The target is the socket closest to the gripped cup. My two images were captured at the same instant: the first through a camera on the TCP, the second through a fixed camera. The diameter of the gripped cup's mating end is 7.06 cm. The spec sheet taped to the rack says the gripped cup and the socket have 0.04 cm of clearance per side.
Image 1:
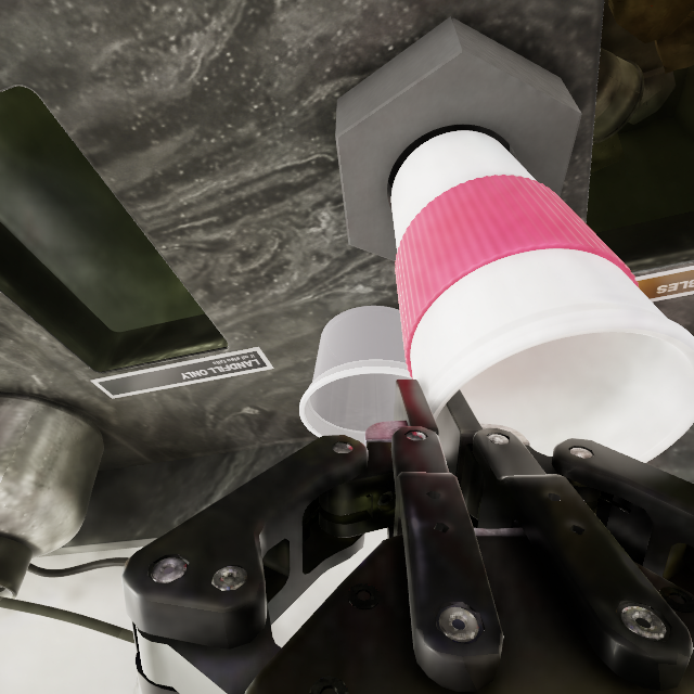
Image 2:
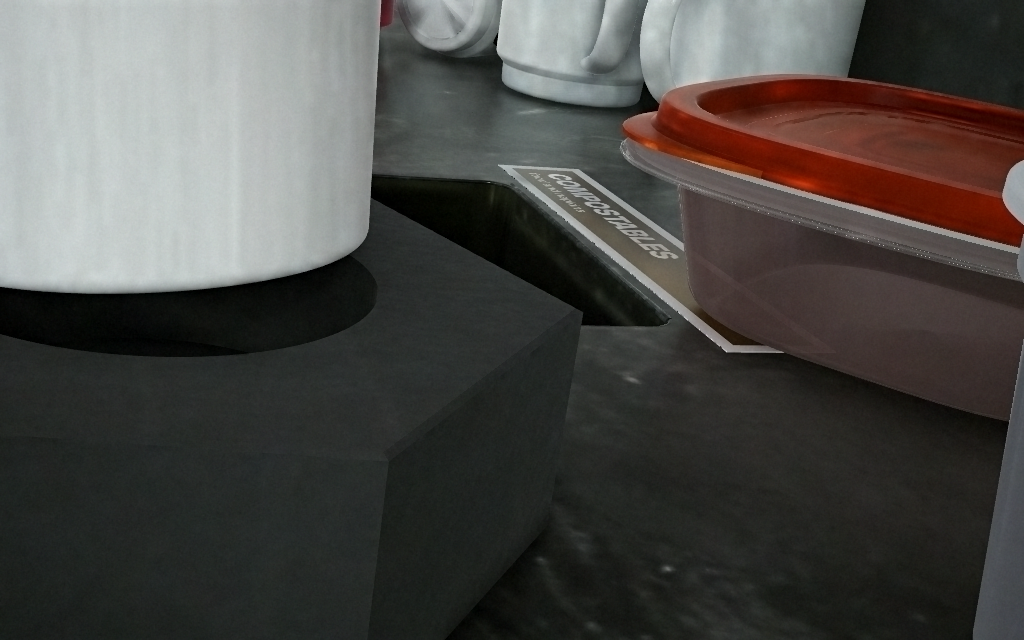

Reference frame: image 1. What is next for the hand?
Swing the gripped cup's tail end 6° to the left and 5° further from the camera, pivoting on its leading end. Then push it straight in.
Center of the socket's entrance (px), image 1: (451, 187)
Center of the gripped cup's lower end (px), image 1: (452, 192)
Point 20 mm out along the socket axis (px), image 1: (456, 209)
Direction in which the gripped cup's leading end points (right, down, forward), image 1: [-0.06, -0.69, 0.72]
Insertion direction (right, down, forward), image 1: [0.01, -0.77, 0.63]
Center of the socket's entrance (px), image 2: (152, 269)
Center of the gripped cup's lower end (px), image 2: (152, 242)
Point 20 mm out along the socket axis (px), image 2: (159, 146)
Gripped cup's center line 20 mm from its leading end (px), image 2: (145, 114)
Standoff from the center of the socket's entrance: 4.6 mm
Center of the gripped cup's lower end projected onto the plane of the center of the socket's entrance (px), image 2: (151, 270)
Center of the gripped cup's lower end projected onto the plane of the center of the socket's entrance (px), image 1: (451, 187)
